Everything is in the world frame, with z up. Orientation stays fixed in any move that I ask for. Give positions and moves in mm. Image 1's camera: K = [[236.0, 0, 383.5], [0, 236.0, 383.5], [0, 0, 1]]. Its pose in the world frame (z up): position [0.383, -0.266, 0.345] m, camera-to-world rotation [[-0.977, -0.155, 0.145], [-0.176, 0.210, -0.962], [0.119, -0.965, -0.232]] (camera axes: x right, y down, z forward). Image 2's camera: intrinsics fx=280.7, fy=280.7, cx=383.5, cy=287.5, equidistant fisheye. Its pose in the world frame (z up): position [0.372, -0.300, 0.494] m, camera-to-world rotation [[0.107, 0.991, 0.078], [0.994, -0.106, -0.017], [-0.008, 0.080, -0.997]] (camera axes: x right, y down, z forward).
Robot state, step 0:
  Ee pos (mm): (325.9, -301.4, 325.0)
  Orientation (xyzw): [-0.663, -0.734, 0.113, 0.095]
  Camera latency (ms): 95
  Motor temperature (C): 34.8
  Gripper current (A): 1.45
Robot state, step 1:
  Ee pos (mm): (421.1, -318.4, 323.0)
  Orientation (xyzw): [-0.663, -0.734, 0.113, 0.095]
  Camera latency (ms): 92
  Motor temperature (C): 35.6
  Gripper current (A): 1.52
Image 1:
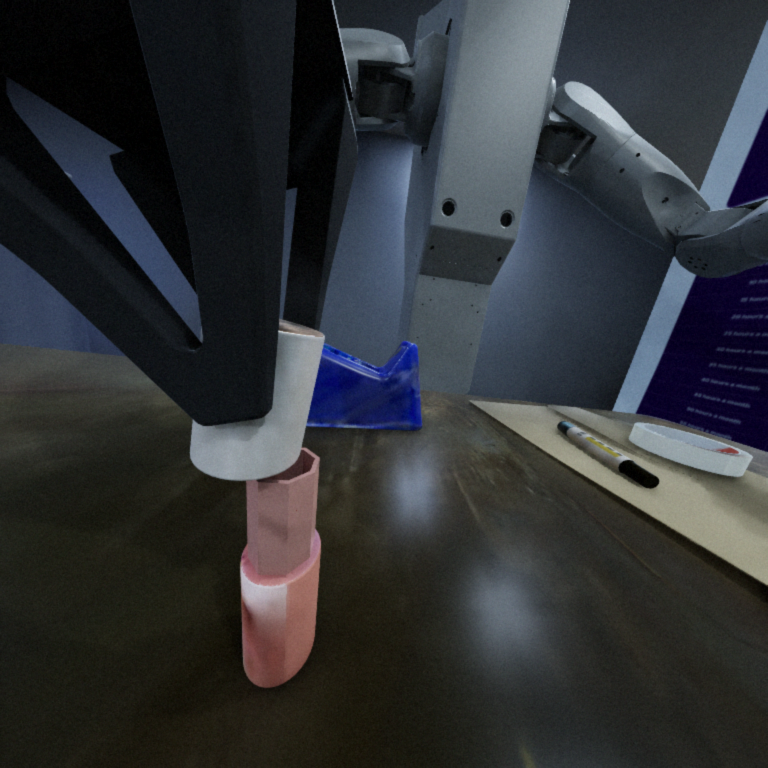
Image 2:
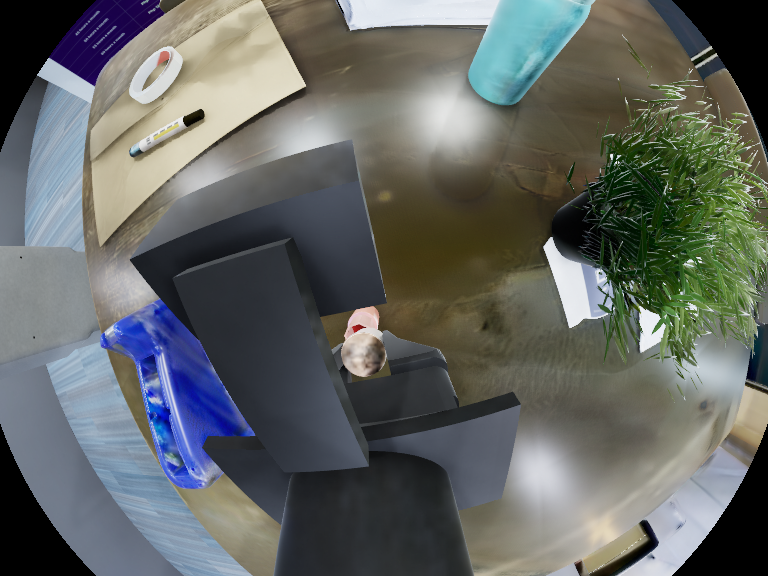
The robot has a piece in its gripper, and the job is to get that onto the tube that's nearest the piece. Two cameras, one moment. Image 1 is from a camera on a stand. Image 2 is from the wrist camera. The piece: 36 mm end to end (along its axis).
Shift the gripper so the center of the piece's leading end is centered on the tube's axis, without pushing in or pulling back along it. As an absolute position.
(415.1, -325.8, 323.0)
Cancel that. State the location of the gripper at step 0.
(325.9, -301.4, 325.0)
